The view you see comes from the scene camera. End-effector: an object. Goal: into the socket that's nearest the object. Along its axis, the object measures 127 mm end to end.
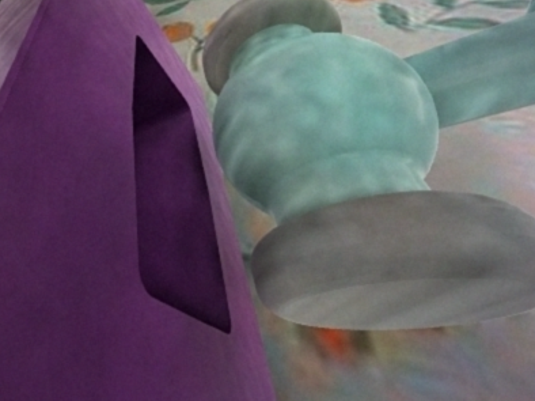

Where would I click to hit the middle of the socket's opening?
[176, 156]
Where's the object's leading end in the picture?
[217, 156]
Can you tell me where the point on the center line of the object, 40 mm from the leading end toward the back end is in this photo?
[437, 89]
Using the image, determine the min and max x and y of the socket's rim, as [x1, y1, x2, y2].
[131, 26, 237, 338]
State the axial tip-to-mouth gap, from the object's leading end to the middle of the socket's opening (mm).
8 mm
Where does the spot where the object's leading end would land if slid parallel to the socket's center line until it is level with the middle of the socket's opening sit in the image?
[186, 168]
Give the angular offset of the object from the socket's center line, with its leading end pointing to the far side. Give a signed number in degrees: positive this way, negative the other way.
-4
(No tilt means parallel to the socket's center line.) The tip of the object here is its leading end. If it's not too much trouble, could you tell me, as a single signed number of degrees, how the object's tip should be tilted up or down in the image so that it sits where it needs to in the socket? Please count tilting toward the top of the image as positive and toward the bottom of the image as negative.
-4°
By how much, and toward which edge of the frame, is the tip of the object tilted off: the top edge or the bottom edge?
4° toward the top edge
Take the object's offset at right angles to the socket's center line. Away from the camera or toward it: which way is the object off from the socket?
away
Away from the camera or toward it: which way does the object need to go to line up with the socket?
toward
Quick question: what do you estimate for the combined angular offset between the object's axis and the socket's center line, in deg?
5°
